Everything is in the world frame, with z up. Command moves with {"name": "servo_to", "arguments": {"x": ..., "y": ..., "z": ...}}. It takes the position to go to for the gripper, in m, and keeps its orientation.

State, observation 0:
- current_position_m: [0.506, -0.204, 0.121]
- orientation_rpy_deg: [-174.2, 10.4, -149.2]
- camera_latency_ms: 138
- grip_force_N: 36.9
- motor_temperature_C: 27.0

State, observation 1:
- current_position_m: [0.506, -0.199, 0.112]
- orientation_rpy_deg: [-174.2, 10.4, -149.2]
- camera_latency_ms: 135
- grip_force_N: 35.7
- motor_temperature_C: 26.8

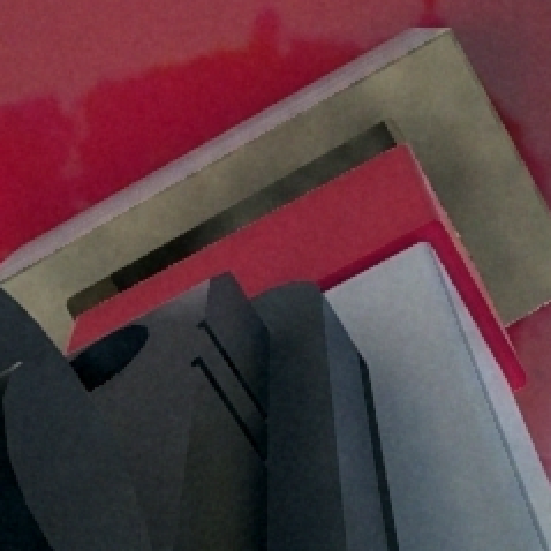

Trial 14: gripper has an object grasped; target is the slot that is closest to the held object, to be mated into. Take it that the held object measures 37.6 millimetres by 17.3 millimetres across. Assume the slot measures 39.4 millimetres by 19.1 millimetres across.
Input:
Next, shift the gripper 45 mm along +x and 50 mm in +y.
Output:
{"name": "servo_to", "arguments": {"x": 0.551, "y": -0.149, "z": 0.112}}
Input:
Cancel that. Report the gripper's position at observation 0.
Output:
[0.506, -0.204, 0.121]
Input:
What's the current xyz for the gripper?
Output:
[0.506, -0.199, 0.112]
